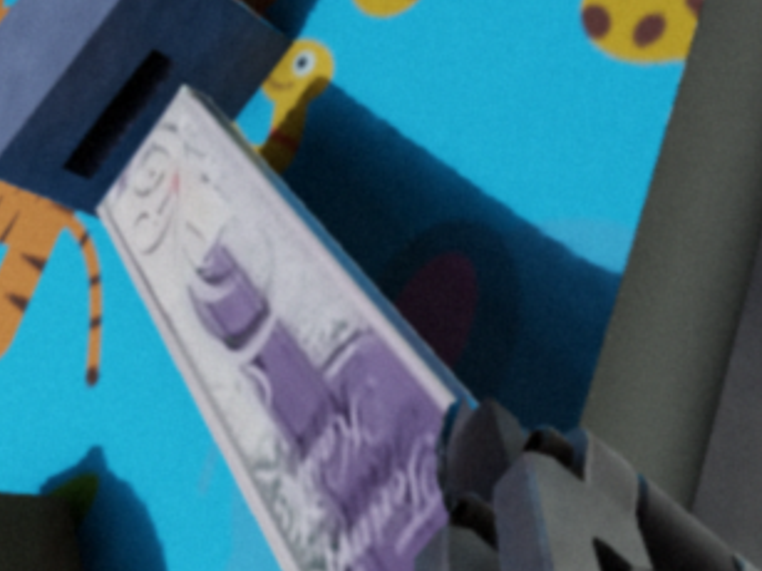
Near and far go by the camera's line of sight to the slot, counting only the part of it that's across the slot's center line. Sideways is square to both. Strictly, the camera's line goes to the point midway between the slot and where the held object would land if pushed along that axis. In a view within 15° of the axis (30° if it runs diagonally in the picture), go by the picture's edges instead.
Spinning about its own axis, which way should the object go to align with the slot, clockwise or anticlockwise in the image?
It should go clockwise.
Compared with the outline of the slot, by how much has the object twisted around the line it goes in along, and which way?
Anticlockwise, 2.9°.
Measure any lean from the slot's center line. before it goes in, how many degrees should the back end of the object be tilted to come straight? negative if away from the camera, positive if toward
-5.1°
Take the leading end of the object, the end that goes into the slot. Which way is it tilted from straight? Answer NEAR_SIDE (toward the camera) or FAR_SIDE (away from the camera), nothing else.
FAR_SIDE
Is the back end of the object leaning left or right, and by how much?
Left, 2.3°
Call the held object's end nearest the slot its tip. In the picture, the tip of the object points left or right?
right
